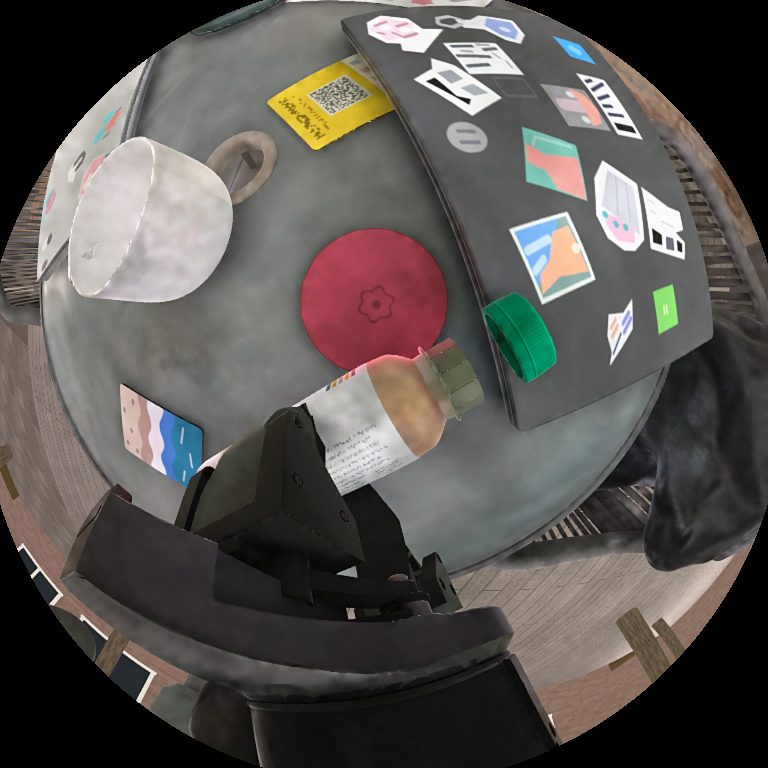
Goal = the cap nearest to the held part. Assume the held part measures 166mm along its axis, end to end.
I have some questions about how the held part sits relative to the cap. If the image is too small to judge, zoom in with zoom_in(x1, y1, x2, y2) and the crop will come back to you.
zoom_in(280, 300, 550, 570)
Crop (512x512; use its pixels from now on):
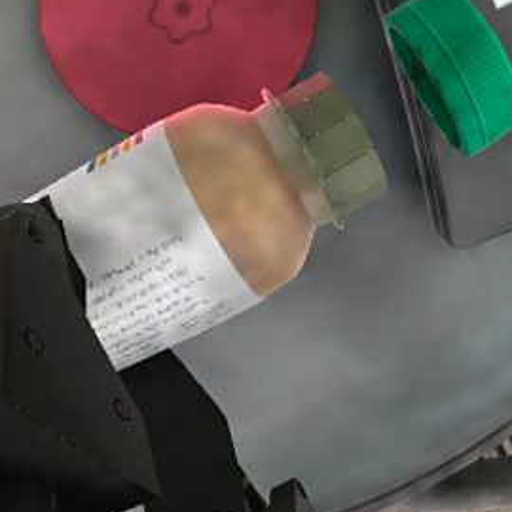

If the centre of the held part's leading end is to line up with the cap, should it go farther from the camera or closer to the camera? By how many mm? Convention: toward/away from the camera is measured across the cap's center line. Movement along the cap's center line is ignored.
Hard to tell from this view: probably between 12.0 mm closer and 2.0 mm farther. A closer look or another angle would help.

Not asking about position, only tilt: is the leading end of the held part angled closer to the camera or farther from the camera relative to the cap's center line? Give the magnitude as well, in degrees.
10° farther

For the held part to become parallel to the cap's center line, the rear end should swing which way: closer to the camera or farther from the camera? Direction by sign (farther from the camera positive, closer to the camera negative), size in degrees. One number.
10

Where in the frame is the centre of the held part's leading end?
[352, 131]

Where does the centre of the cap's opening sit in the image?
[425, 87]

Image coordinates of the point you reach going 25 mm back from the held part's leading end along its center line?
[267, 180]

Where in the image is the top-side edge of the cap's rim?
[389, 28]

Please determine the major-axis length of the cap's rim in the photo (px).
139

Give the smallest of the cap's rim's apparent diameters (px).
20

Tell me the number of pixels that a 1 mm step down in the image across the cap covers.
4.1

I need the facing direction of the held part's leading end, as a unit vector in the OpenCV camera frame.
[0.86, -0.49, -0.12]

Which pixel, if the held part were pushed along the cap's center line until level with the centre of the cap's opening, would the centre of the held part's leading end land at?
[423, 89]

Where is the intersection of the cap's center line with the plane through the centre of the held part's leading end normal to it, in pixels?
[351, 131]
